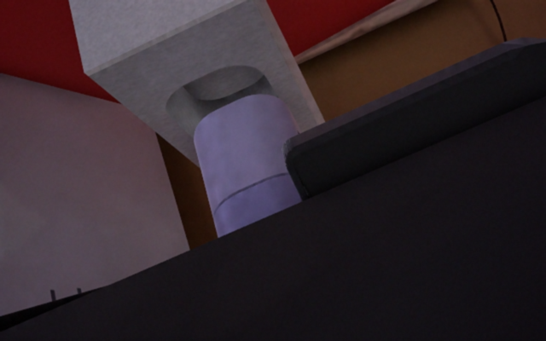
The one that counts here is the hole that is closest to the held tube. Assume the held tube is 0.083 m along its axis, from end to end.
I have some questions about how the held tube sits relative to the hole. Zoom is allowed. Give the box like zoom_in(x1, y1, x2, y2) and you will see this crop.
zoom_in(100, 0, 340, 240)
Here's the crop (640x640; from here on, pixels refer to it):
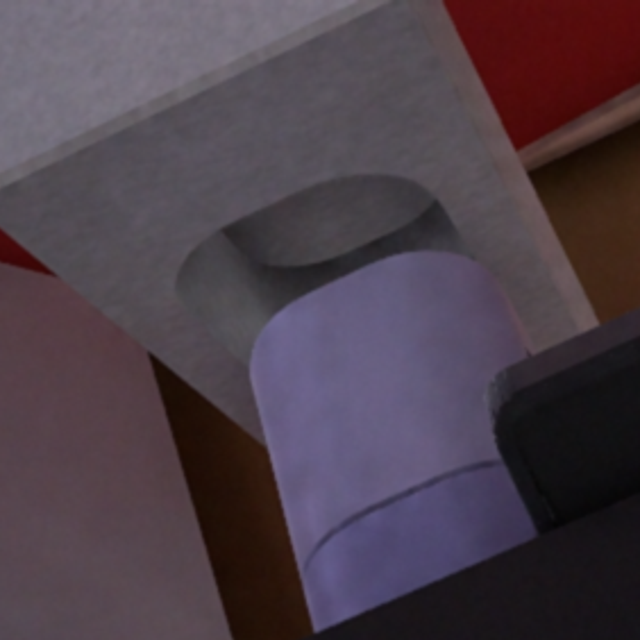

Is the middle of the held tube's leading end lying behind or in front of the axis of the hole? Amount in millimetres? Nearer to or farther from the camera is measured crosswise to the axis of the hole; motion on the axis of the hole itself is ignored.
in front, 0.5 mm

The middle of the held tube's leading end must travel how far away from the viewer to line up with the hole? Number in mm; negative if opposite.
0.5

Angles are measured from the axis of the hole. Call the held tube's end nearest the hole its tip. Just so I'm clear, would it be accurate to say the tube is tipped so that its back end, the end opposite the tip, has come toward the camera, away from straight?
Yes

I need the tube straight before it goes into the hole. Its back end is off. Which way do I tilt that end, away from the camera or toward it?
Away from the camera.

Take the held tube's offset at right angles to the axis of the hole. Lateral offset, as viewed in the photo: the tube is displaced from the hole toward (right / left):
Right

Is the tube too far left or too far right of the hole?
right

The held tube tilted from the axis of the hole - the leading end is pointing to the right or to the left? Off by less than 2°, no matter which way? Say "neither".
neither

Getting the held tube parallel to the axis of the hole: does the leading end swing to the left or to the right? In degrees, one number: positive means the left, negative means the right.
0.6
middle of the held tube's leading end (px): (421, 397)
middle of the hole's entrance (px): (354, 308)
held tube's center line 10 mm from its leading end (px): (453, 492)
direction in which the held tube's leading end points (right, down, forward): [-0.27, -0.78, 0.56]
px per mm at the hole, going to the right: 11.5
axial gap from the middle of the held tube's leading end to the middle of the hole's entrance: 10.5 mm
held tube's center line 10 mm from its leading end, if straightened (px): (458, 501)
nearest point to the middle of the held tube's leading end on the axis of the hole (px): (389, 411)
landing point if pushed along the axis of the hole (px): (385, 294)
